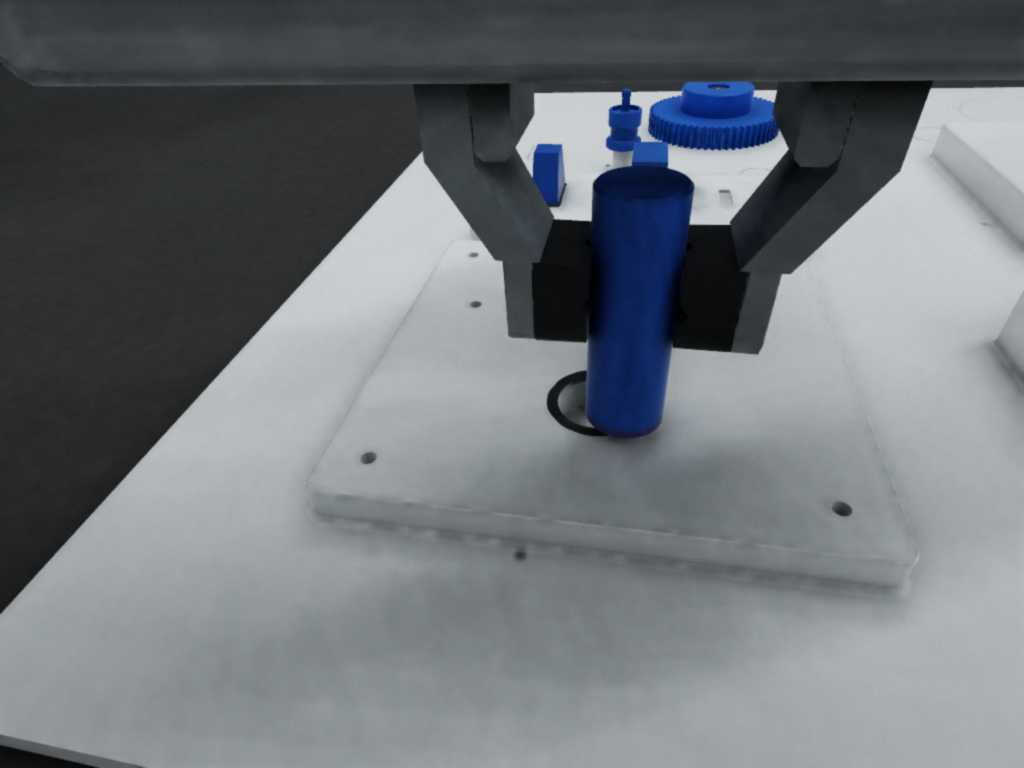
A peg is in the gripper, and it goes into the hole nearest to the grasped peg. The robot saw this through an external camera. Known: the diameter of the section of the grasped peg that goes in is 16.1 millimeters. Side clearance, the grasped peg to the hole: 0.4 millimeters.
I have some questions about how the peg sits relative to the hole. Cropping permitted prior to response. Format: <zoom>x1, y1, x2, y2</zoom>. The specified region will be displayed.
<zoom>390, 160, 790, 560</zoom>
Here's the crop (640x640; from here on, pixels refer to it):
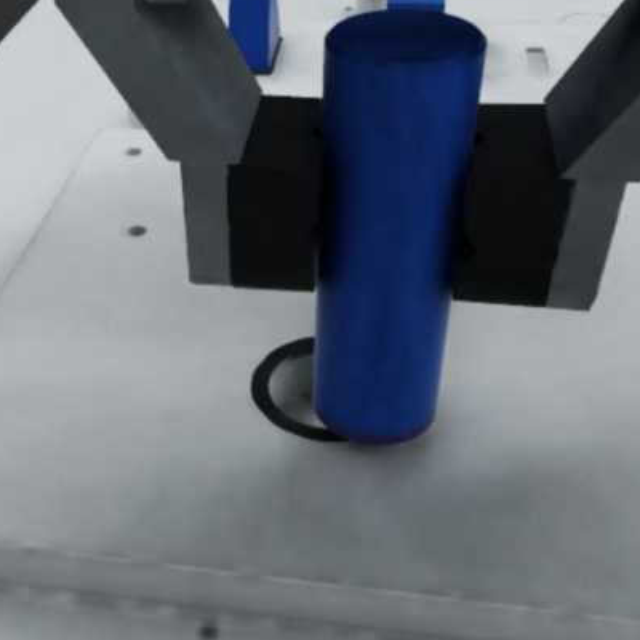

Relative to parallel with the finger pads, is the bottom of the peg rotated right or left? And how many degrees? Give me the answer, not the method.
0°

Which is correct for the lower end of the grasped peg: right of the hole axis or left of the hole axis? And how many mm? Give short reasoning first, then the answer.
Bottom at x=373, y=406, hole at x=330, y=386
Gap along the axis ≈ 1.5 mm
Pushed straight in, it lands at x=373, y=414
Its miss has a component of 44.3 px right
Scale that way ≈ 7.43 px/mm
Offset = 44.3 / 7.43 = 6.0 mm
=> right, 6.0 mm

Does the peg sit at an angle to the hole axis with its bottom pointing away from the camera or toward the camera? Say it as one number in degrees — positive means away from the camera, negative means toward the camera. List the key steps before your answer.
Bottom at x=373, y=406
30 mm back along its center line: x=391, y=207
If it were straight, that would be at x=389, y=208
The difference has a component of 1.7 px away from the camera
At about 4.49 px/mm, that's 1.7 / 4.49 = 0.4 mm
Its back end leans asin(0.4 / 30) = 1° that way, so its bottom points toward the camera
=> -1

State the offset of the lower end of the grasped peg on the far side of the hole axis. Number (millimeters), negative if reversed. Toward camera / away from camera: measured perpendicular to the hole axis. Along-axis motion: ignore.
-5.3

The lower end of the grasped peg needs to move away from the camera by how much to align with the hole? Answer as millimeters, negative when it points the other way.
+5.3
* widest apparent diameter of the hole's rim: 125 px
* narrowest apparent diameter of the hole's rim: 81 px
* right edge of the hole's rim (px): x=393, y=390
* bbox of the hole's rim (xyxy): [268, 347, 393, 428]
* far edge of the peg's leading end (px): x=375, y=368
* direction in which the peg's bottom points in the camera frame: [0.05, 0.78, 0.62]
